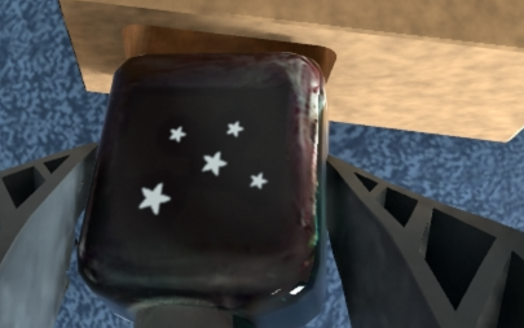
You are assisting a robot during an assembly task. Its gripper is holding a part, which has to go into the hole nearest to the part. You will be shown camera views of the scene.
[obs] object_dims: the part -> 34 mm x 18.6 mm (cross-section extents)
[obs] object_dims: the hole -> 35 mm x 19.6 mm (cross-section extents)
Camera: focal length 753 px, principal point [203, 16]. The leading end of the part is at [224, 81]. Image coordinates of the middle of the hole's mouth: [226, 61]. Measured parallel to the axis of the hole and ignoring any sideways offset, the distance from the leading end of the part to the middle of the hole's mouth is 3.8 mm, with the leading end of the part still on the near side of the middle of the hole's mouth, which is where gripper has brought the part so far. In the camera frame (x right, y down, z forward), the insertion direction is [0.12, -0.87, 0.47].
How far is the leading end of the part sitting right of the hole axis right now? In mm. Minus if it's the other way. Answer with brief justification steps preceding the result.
Leading end at [224, 81], hole at [226, 61]
Gap along the axis ≈ 3.8 mm
Pushed straight in, it lands at [226, 61]
Its miss has a component of 0.3 px left
Scale that way ≈ 5.92 px/mm
Offset = 0.3 / 5.92 = 0.1 mm
Final answer: -0.1

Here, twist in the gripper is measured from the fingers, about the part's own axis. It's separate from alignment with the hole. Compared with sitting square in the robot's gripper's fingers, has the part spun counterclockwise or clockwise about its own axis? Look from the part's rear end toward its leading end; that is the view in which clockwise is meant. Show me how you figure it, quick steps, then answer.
Across its leading end, its midline runs from [130, 82] to [323, 81]
Square in the fingers, that would run from [126, 71] to [322, 92]
So it's rolled about 12° counterclockwise
Final answer: Counterclockwise

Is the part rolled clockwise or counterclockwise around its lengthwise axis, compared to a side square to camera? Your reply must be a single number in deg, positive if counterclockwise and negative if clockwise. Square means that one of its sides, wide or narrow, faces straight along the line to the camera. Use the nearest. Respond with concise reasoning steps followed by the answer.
Across its leading end, its midline runs from [130, 82] to [323, 81]
Square to the camera, that would run from [126, 70] to [322, 93]
So it's rolled about 13° counterclockwise
Final answer: 13

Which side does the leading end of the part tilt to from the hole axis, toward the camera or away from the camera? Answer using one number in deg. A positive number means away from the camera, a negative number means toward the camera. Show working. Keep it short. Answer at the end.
Leading end at [224, 81]
30 mm back along its center line: [204, 261]
If it were straight, that would be at [201, 267]
The difference has a component of 4.9 px toward the camera
At about 1.29 px/mm, that's 4.9 / 1.29 = 3.8 mm
Its rear end leans asin(3.8 / 30) = 7° that way, so its leading end points away from the camera
Final answer: 7

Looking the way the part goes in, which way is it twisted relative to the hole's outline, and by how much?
Counterclockwise, 13°

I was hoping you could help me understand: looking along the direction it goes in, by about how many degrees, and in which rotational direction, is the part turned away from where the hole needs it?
13° counterclockwise

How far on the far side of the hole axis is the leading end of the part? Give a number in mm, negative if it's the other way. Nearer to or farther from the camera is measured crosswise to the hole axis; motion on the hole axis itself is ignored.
0.0
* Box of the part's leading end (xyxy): [115, 50, 326, 109]
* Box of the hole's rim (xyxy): [120, 21, 340, 96]
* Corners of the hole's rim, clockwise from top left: [120, 21], [340, 48], [321, 96], [128, 72]
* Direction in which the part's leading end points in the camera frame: [0.11, -0.81, 0.58]
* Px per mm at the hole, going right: 5.9
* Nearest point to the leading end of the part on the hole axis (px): [224, 81]
